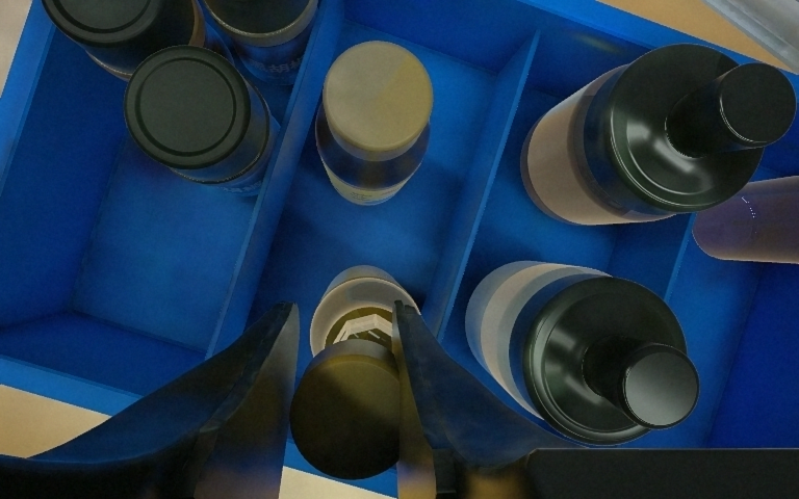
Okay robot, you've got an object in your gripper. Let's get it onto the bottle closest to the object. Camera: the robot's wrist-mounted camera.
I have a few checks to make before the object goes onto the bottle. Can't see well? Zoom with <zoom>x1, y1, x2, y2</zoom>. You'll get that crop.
<zoom>240, 239, 500, 499</zoom>
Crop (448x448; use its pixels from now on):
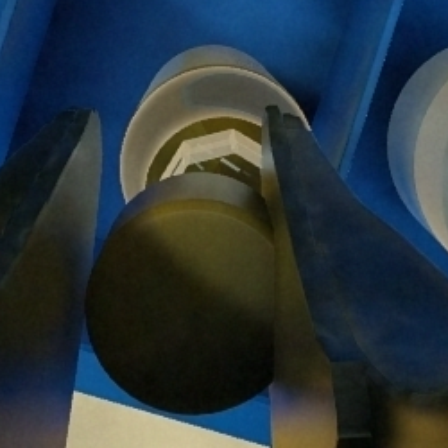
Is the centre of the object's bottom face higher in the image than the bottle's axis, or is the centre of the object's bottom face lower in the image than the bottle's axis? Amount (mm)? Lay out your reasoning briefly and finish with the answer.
Leading end at [198, 266], bottle at [225, 215]
Gap along the axis ≈ 3.2 mm
Pushed straight on, it lands at [198, 261]
Its miss has a component of 45.0 px down in the image
Scale that way ≈ 6.91 px/mm
Offset = 45.0 / 6.91 = 6.5 mm
=> lower, 6.5 mm
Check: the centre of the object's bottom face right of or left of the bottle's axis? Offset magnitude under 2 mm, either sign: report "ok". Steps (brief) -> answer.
Leading end at [198, 266], bottle at [225, 215]
Gap along the axis ≈ 3.2 mm
Pushed straight on, it lands at [198, 261]
Its miss has a component of 27.1 px left
Scale that way ≈ 6.95 px/mm
Offset = 27.1 / 6.95 = 3.9 mm
=> left
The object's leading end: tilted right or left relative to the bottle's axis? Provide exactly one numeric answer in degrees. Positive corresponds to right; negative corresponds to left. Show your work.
Leading end at [198, 266]
10 mm back along its center line: [196, 288]
If it were straight, that would be at [198, 287]
The difference has a component of 1.6 px left
At about 7.66 px/mm, that's 1.6 / 7.66 = 0.2 mm
Its back end leans asin(0.2 / 10) = 1° that way, so its leading end points right
=> 1
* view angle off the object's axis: 16°
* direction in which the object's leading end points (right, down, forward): [-0.05, -0.03, 1.00]
